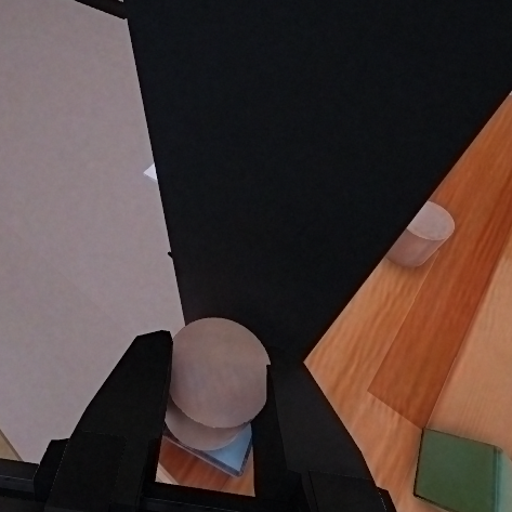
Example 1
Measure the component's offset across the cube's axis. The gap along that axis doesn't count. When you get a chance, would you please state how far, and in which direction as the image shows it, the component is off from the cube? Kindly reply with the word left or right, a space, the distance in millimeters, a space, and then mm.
left 3.8 mm

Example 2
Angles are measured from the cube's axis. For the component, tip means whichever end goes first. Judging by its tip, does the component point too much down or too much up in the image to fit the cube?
down

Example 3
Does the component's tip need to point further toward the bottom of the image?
No

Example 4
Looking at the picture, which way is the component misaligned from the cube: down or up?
Up

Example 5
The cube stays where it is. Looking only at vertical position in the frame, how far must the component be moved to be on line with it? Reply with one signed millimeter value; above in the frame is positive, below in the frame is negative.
-1.6 mm

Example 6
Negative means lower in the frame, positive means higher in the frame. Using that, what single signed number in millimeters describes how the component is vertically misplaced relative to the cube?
+1.6 mm

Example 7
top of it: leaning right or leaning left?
right
